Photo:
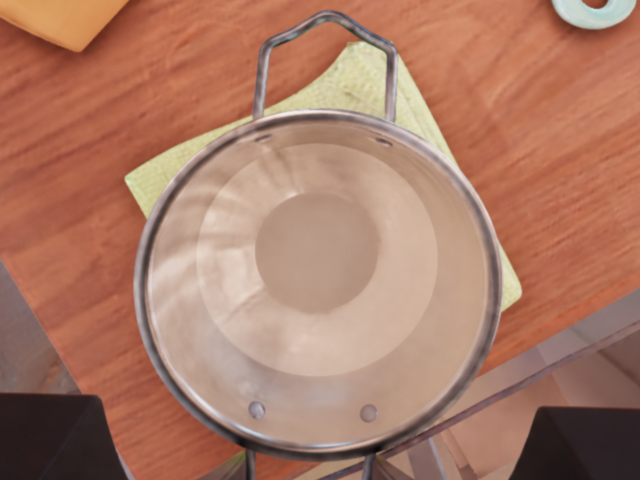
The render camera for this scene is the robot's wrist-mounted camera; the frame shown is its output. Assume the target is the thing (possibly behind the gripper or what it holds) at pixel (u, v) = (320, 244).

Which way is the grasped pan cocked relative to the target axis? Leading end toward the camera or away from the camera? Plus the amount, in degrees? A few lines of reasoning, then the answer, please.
If it were straight, the grasped pan would be seen about 18° from end-on
It's seen about 22° from end-on
Its back end leans 22 - 18 = 4° away from the camera, so its leading end points toward the camera
Answer: toward, 4°
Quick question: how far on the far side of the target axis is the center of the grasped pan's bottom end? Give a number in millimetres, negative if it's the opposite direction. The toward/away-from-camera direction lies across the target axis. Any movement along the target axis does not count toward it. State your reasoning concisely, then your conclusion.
Leading end at (317, 251), target at (320, 244)
Gap along the axis ≈ 5.0 mm
Pushed straight on, it lands at (317, 246)
Its miss has a component of 1.7 px away from the camera
Scale that way ≈ 2.84 px/mm
Offset = 1.7 / 2.84 = 0.6 mm
Answer: 0.6
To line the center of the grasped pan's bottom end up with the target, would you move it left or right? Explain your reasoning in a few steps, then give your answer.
Leading end at (317, 251), target at (320, 244)
Gap along the axis ≈ 5.0 mm
Pushed straight on, it lands at (317, 246)
Its miss has a component of 3.2 px left
Scale that way ≈ 2.88 px/mm
Offset = 3.2 / 2.88 = 1.1 mm
Answer: right
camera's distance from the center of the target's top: 15.4 cm
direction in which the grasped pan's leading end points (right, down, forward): [-0.01, -0.11, 0.99]
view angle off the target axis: 18°
